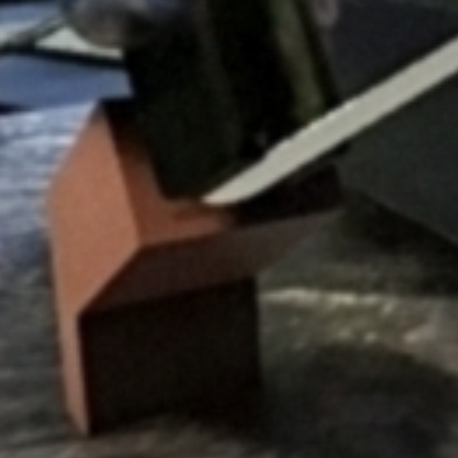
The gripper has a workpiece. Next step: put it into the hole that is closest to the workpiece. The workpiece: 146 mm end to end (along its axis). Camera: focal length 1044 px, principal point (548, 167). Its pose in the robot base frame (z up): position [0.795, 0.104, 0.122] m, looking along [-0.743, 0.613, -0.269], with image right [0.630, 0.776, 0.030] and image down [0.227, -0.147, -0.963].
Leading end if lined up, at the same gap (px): (217, 200)

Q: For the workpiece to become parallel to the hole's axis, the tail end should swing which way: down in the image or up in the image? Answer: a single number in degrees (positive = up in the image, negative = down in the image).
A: -11

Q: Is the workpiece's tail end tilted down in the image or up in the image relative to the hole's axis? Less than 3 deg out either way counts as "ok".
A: Up

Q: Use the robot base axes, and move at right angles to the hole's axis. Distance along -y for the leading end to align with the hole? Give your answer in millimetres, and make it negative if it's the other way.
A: -0.4
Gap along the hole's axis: 5.8 mm

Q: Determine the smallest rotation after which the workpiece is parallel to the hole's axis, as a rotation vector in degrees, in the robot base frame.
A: [13, 3, -20]

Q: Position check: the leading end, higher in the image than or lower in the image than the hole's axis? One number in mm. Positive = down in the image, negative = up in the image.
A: 0.0
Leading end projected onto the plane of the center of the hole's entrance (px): (205, 209)

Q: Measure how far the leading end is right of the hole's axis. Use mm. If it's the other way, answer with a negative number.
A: -0.5

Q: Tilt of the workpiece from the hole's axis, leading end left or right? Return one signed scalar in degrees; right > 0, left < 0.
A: -21

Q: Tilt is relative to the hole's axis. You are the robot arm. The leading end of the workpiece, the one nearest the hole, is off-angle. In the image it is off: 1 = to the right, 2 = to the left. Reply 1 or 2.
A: 2
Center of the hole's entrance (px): (207, 210)

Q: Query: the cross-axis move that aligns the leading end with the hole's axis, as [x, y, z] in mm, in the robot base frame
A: [0.1, 0.4, -0.2]

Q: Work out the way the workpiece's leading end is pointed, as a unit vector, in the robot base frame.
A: [-0.75, -0.40, -0.53]
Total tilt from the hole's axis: 24 deg
